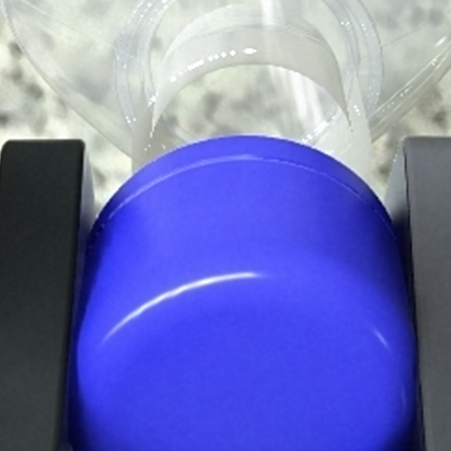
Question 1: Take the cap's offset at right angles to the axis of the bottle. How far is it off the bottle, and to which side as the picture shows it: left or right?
1.2 mm to the left
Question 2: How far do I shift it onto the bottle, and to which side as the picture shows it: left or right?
1.2 mm to the right
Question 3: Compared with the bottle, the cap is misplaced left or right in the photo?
Left
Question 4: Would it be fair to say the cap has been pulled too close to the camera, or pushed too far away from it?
pushed
